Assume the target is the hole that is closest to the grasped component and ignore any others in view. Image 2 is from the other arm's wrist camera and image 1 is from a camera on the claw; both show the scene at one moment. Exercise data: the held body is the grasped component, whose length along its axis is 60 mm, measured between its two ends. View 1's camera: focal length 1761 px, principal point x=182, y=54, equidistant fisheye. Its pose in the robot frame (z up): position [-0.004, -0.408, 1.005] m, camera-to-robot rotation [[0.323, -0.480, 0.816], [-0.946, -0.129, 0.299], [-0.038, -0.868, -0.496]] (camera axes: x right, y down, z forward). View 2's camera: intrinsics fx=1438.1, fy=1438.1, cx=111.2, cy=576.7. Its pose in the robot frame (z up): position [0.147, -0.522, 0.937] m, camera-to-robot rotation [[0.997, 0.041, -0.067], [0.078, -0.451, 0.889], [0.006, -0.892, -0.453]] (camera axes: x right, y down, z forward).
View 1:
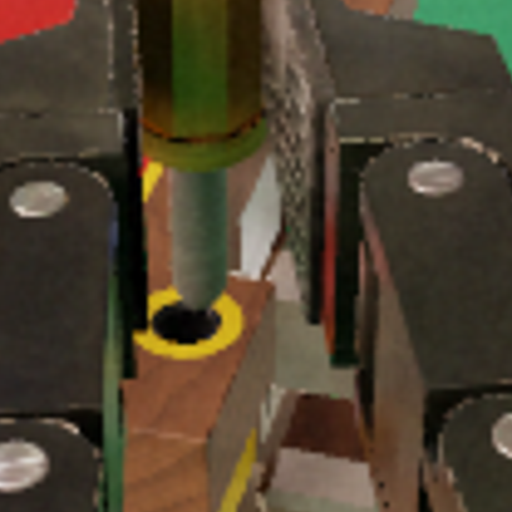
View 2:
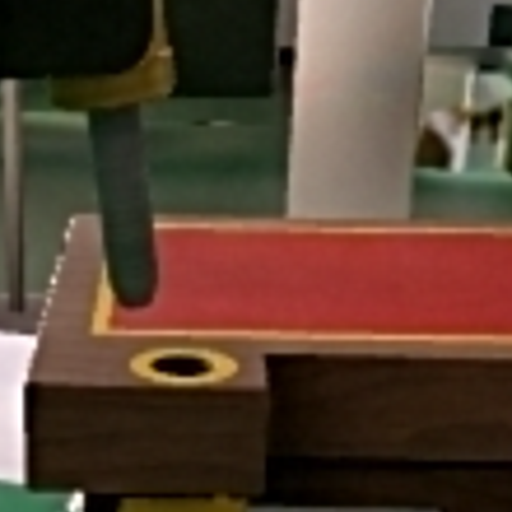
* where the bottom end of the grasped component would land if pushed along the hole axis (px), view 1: x=202, y=357
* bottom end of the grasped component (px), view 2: x=136, y=304
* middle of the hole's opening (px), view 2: x=183, y=365
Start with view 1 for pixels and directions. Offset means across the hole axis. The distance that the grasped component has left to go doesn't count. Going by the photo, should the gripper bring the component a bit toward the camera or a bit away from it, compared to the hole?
A bit away from the camera, 7 mm.
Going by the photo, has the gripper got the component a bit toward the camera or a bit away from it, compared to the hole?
A bit toward the camera, 7 mm.
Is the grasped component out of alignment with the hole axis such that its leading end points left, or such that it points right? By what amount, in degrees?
left, 1°
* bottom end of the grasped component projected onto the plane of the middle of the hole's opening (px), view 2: x=135, y=374
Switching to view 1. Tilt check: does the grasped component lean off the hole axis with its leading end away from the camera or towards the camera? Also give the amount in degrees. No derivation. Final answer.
away, 8°
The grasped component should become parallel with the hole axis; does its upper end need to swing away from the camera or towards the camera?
away
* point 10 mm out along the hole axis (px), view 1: x=182, y=250
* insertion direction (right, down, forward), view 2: [-0.01, 0.89, 0.45]
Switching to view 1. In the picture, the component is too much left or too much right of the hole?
Too much right
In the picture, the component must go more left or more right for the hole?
More left
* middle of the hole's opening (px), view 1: x=185, y=321
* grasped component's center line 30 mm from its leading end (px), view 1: x=197, y=79
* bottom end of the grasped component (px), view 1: x=200, y=297
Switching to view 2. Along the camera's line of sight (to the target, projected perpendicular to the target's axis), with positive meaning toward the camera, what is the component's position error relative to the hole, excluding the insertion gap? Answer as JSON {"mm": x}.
{"mm": 4}
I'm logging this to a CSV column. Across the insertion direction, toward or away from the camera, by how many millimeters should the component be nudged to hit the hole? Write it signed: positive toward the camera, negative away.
-4
